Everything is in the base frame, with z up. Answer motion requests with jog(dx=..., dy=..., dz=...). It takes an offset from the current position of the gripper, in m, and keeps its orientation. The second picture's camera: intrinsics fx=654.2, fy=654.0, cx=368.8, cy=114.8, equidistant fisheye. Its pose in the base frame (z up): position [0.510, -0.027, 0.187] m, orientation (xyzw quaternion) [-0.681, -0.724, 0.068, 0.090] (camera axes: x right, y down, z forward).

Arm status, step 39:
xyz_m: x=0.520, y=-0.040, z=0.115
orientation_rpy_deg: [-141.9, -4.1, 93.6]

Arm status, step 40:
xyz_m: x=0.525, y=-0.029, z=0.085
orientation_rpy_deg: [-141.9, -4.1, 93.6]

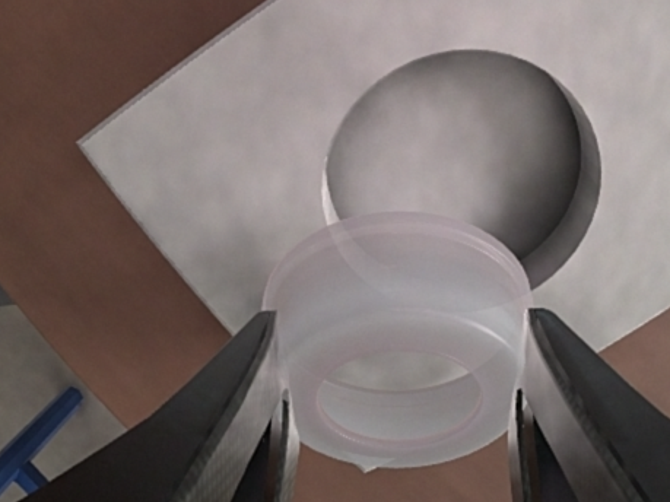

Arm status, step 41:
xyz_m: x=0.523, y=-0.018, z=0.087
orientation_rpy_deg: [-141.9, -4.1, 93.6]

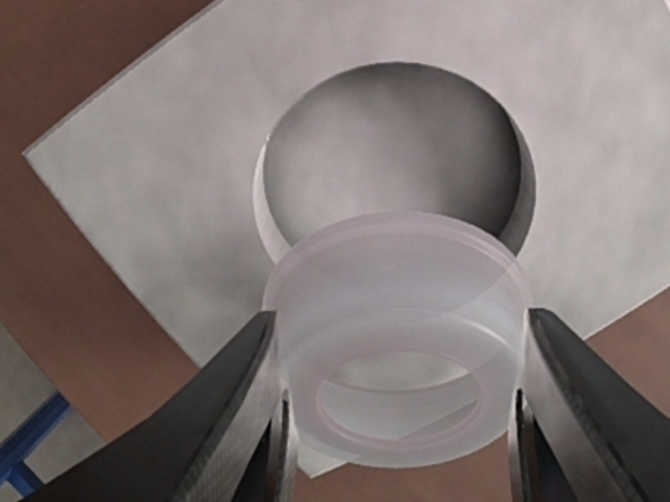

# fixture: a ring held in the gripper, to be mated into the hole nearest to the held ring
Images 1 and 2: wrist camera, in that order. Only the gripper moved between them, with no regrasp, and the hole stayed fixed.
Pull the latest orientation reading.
[-141.9, -4.1, 93.6]
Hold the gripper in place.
jog(dx=0.000, dy=0.000, dz=0.000)
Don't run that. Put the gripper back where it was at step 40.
jog(dx=0.002, dy=-0.011, dz=-0.002)
